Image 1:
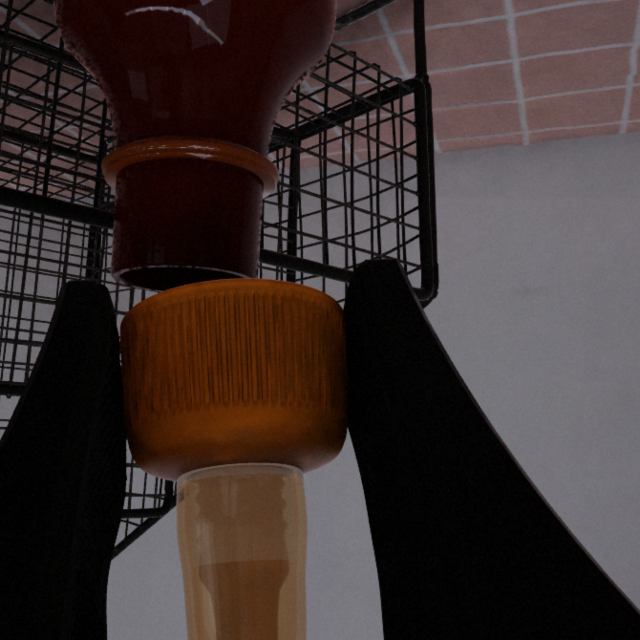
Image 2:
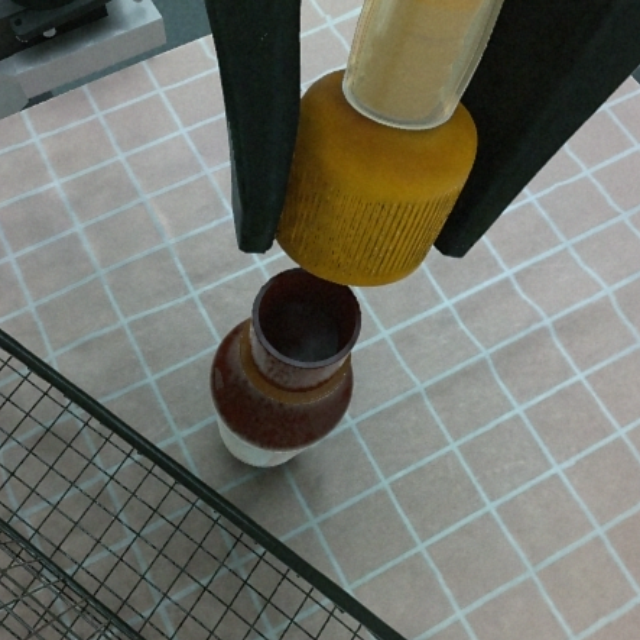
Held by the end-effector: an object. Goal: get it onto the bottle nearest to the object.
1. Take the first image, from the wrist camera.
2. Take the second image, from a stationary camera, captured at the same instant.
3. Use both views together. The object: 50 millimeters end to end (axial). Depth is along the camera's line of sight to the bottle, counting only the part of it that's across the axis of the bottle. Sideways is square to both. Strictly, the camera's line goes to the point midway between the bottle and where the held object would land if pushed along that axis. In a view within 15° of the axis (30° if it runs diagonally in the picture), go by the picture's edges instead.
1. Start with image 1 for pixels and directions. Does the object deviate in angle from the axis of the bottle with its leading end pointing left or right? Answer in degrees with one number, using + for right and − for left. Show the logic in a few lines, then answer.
Leading end at [232, 323]
30 mm back along its center line: [245, 540]
If it were straight, that would be at [225, 539]
The difference has a component of 17.7 px right
At about 7.49 px/mm, that's 17.7 / 7.49 = 2.4 mm
Its tail end leans asin(2.4 / 30) = 5° that way, so its leading end points left
So: -5

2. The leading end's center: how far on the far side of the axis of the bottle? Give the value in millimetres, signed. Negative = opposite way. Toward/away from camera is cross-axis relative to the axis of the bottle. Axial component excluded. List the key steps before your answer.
Image 1: leading end at [232, 323], bottle at [184, 281]
Image 2: leading end at [348, 228], bottle at [307, 315]
Let g be the gap along the axis, d the offset away from image 1's camera, and s the offset to the right in image 1
s ≈ 7.8 mm
In image 1 it looks 5.8 mm out along the axis: 0.98 g + 0.19 d - 0.01 s = 5.8
In image 2 it looks 18.7 mm out along the axis: 0.48 g - 0.8 d + 0.35 s = 18.7
Solving: g = 8.8 mm, d = -14.7 mm
So: -14.7

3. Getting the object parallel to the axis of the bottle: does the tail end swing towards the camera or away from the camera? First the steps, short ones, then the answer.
If it were straight, the object would be seen about 82° from end-on
It's seen about 69° from end-on
Its tail end leans 82 - 69 = 13° towards the camera, so its leading end points away from the camera
So: Away
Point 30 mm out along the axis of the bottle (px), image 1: [175, 467]
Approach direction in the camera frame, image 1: [0.03, -0.97, 0.23]
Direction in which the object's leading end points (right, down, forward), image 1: [-0.06, -0.90, 0.44]
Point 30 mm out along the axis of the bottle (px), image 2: [347, 213]
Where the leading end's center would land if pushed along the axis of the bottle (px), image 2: [336, 255]
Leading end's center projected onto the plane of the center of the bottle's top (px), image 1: [234, 264]
